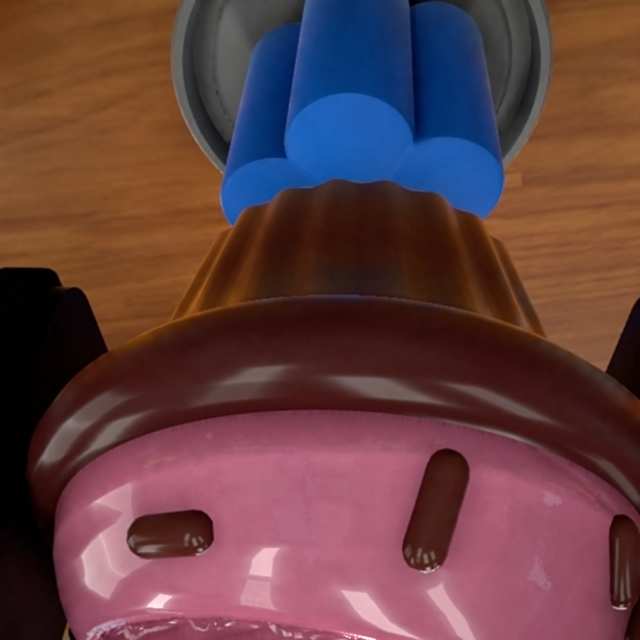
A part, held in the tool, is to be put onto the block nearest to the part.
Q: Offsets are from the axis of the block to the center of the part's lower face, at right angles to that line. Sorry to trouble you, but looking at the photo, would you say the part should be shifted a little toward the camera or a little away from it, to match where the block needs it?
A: away
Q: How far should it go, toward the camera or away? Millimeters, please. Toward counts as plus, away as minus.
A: -9 mm
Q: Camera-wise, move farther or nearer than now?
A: Farther
